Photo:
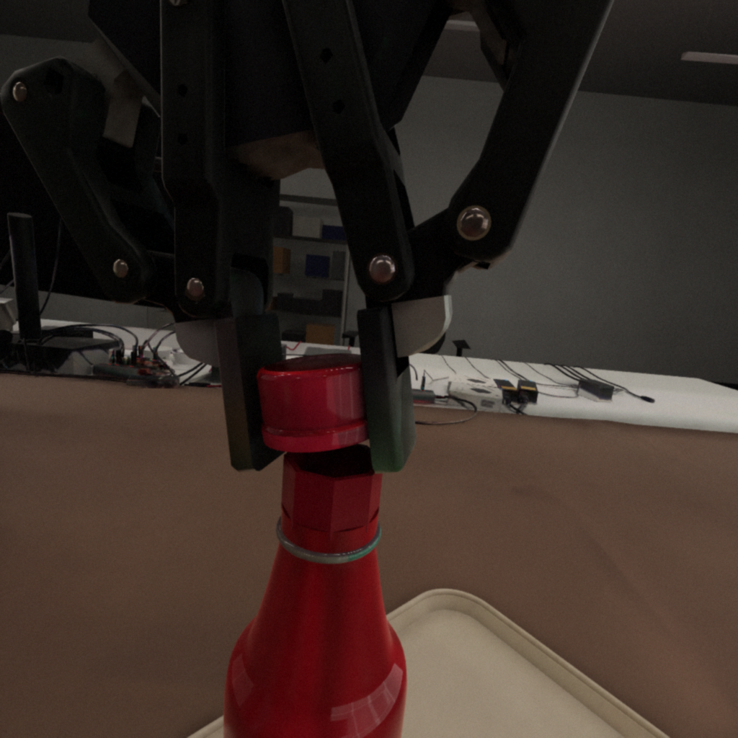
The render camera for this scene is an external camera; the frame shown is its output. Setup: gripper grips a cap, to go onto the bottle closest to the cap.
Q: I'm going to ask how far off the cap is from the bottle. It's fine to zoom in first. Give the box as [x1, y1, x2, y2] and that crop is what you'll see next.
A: [230, 310, 420, 500]
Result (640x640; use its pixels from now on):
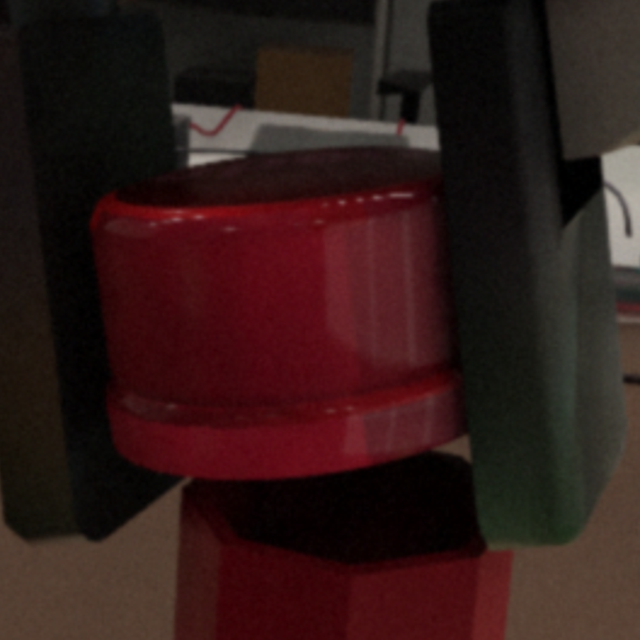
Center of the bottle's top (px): (351, 496)
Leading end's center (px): (315, 405)
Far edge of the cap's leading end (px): (323, 352)
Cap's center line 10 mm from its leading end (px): (300, 273)
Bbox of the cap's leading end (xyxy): [112, 348, 512, 480]
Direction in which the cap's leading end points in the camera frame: [0.09, 0.98, 0.17]
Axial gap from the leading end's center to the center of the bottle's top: 5.3 mm
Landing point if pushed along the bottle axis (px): (310, 473)
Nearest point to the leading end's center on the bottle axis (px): (357, 426)
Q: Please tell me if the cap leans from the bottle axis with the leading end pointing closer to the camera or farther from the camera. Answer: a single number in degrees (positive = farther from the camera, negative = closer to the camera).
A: -3.1
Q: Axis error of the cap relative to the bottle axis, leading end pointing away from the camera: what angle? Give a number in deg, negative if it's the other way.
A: -3.1
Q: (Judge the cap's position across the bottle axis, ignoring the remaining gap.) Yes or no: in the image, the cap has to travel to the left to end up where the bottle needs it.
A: No
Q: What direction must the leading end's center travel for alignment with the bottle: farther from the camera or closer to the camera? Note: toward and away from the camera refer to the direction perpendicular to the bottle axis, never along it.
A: Closer
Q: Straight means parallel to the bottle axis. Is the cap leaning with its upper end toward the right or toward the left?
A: Its upper end is leaning toward the left.
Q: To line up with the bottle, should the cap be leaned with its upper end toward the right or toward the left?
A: Its upper end should be leaned toward the right.
